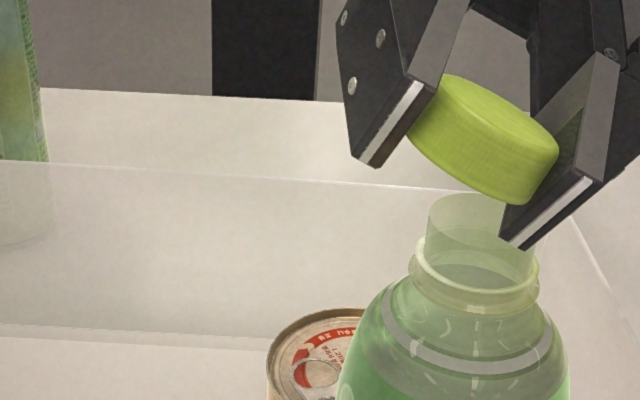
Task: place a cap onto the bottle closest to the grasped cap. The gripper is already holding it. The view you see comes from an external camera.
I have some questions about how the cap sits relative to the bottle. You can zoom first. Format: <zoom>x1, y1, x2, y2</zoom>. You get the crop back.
<zoom>260, 30, 630, 400</zoom>
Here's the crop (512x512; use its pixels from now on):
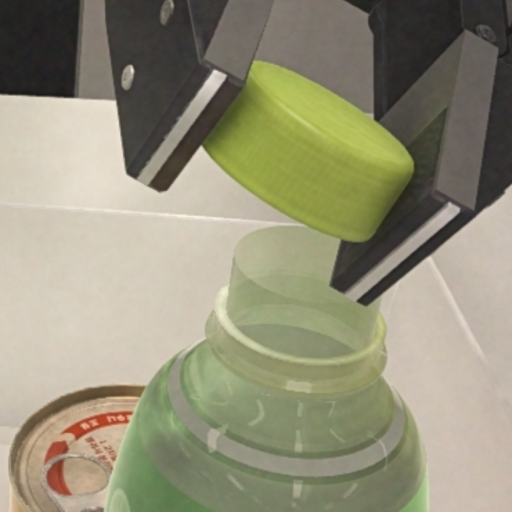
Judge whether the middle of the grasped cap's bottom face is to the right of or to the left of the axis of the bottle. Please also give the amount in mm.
6 mm left
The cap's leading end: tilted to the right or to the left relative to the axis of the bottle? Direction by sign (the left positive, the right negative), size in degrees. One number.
22.6
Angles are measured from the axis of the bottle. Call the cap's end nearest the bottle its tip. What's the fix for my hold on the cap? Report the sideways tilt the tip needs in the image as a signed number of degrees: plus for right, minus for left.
22.6°
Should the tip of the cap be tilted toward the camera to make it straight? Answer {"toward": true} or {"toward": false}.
{"toward": false}
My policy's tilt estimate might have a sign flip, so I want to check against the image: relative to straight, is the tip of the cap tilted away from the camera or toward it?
The tip is tilted toward the camera.
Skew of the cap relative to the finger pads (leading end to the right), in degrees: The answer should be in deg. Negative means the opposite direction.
0.2
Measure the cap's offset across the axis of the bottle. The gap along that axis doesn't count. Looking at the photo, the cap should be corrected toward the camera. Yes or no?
No
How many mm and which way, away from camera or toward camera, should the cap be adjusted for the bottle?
15 mm away from the camera.
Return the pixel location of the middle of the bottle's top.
(309, 261)
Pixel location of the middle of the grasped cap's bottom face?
(284, 180)
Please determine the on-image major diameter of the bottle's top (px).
153
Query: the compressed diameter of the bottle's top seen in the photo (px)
75
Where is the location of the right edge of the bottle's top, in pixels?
(387, 275)
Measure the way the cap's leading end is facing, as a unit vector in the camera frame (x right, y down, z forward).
[-0.46, 0.79, 0.40]
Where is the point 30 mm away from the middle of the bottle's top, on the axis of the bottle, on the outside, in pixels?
(341, 96)
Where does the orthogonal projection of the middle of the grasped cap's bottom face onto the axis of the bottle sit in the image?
(331, 146)
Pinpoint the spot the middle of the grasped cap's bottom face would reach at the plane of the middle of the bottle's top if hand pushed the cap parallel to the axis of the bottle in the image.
(264, 301)
